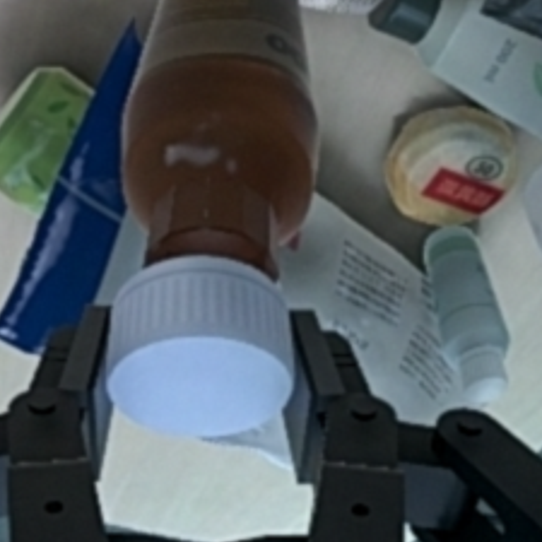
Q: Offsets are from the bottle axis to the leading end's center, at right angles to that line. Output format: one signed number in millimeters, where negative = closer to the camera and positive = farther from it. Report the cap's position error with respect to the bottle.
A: -3.1
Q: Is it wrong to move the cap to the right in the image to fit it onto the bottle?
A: No
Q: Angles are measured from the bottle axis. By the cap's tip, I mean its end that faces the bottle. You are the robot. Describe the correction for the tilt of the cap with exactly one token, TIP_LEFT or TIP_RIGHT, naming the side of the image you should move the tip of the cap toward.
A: TIP_RIGHT
